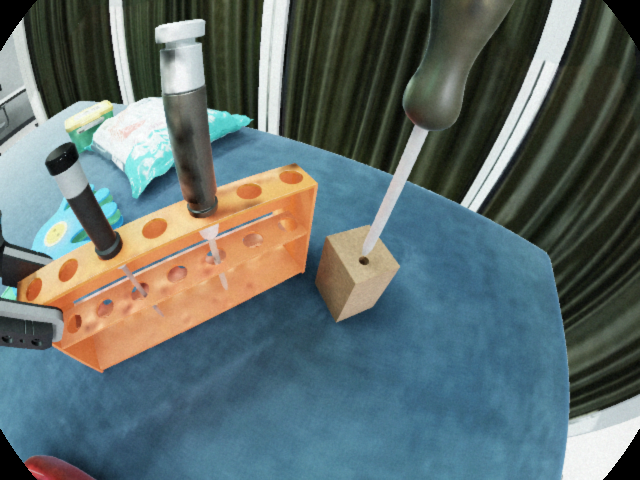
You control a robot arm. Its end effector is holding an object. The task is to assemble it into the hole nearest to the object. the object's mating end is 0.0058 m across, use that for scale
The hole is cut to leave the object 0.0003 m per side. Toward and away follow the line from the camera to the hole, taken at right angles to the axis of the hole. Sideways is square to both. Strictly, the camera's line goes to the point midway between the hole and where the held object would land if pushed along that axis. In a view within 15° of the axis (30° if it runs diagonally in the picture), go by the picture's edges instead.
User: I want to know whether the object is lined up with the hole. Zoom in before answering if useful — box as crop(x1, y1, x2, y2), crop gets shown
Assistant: crop(320, 210, 420, 310)
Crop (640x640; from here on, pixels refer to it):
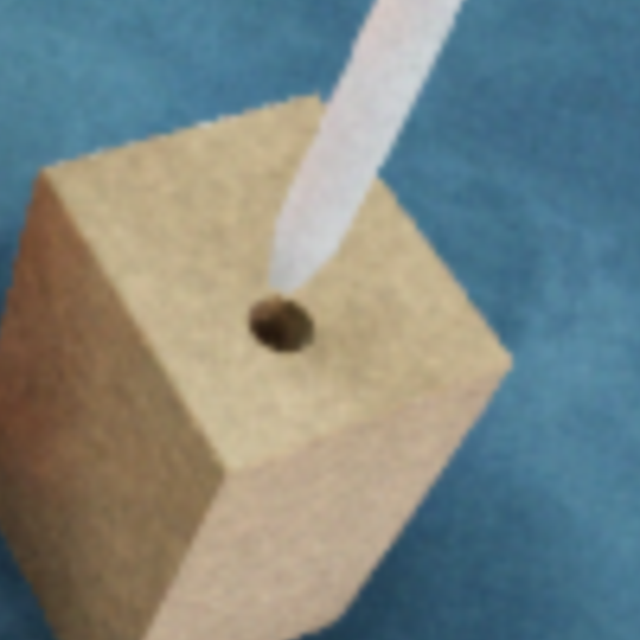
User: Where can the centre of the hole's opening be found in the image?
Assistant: (281, 325)
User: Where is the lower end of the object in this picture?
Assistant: (283, 281)
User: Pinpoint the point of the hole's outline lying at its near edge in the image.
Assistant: (269, 350)
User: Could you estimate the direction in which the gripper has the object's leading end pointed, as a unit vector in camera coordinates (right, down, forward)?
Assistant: [-0.17, 0.65, 0.74]
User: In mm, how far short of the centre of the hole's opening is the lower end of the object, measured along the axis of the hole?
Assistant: 6.1 mm
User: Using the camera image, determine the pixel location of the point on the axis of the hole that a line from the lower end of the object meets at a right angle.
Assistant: (300, 283)
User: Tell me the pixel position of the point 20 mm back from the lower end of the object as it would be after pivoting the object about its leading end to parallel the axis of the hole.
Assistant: (352, 125)
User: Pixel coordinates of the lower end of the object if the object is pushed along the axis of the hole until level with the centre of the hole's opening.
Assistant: (264, 322)
